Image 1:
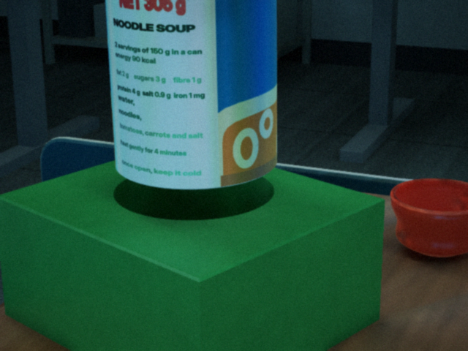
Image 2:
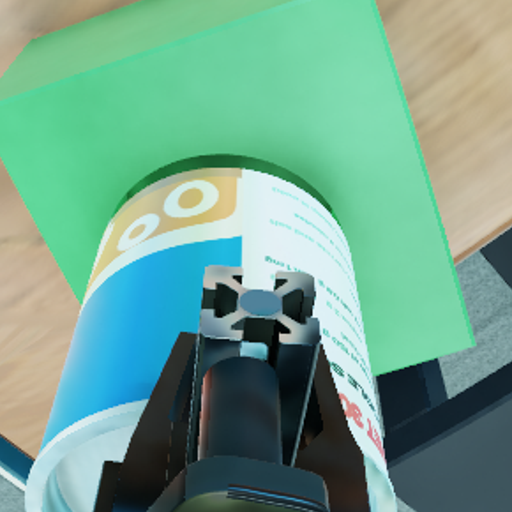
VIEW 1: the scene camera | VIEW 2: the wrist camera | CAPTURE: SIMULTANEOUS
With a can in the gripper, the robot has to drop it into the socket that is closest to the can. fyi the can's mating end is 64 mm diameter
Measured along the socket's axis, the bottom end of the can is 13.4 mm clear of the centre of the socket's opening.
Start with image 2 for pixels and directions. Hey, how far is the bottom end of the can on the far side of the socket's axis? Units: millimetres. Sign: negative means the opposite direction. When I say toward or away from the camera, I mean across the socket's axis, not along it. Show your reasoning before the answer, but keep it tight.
Image 2: leading end at (224, 278), socket at (224, 261)
Image 1: leading end at (196, 162), socket at (194, 190)
Let g be the gap along the axis, d the offset away from image 2's camera, and s the offset to the right in image 2
s ≈ 0.2 mm
In image 2 it looks 4.3 mm out along the axis: 0.57 g + 0.82 d = 4.3
In image 1 it looks 11.2 mm out along the axis: 0.94 g + 0.32 d - 0.11 s = 11.2
Solving: g = 13.3 mm, d = -4.0 mm
Answer: -4.0

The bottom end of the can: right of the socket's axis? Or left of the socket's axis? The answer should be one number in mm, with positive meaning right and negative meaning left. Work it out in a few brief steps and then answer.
Leading end at (224, 278), socket at (224, 261)
Gap along the axis ≈ 13.4 mm
Pushed straight in, it lands at (226, 248)
Its miss has a component of 0.9 px right
Scale that way ≈ 3.77 px/mm
Offset = 0.9 / 3.77 = 0.2 mm
Answer: +0.2

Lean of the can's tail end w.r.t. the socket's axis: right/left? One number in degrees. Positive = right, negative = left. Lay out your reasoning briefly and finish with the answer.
Leading end at (224, 278)
10 mm back along its center line: (222, 302)
If it were straight, that would be at (222, 302)
The difference has a component of 0.5 px right
At about 4.17 px/mm, that's 0.5 / 4.17 = 0.1 mm
Its tail end leans asin(0.1 / 10) = 1° that way, so its leading end points left
Answer: +1

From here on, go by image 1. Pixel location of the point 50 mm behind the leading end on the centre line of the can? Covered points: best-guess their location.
(192, 37)

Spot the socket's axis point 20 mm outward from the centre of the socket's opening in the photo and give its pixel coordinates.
(193, 143)

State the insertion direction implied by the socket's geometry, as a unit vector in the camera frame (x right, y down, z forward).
[0.01, 0.94, 0.33]

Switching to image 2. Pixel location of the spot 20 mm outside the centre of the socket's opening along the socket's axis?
(220, 306)

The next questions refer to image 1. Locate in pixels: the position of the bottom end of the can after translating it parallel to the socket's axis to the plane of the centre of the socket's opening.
(197, 193)

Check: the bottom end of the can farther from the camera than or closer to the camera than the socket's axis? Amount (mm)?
Closer, 4.0 mm

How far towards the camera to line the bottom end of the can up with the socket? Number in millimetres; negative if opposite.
-4.0
